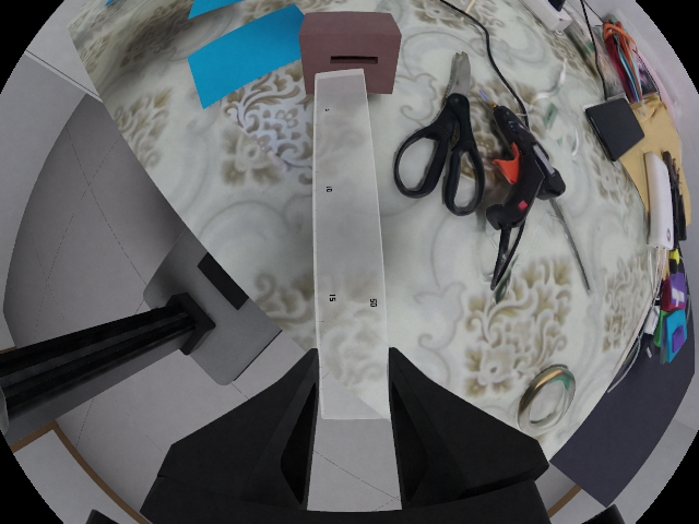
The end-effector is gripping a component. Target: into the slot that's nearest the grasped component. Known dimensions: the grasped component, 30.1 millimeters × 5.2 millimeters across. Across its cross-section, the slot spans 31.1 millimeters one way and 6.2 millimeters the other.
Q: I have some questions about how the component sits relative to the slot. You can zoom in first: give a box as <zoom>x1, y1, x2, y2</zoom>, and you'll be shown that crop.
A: <zoom>240, 20, 450, 230</zoom>
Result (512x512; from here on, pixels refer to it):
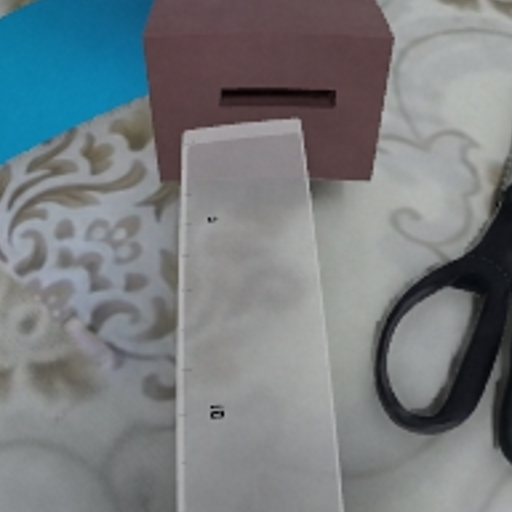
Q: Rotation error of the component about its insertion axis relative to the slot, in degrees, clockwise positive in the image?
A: -6.6
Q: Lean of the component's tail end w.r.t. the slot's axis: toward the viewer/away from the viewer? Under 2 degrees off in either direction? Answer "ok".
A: away
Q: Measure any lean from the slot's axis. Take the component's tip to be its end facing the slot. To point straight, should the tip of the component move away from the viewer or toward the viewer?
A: away
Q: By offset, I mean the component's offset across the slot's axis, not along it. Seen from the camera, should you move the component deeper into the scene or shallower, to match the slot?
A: Shallower
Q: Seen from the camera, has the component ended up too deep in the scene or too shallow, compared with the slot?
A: Too deep
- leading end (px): (242,130)
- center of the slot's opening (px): (277,97)
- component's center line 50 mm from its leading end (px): (248,269)
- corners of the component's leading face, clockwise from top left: (182,130), (300,117), (301,131), (186,144)
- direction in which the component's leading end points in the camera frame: [-0.05, -0.98, 0.18]
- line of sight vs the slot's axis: 27.7 degrees
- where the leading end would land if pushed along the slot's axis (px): (242,109)
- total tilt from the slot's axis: 8.5 degrees
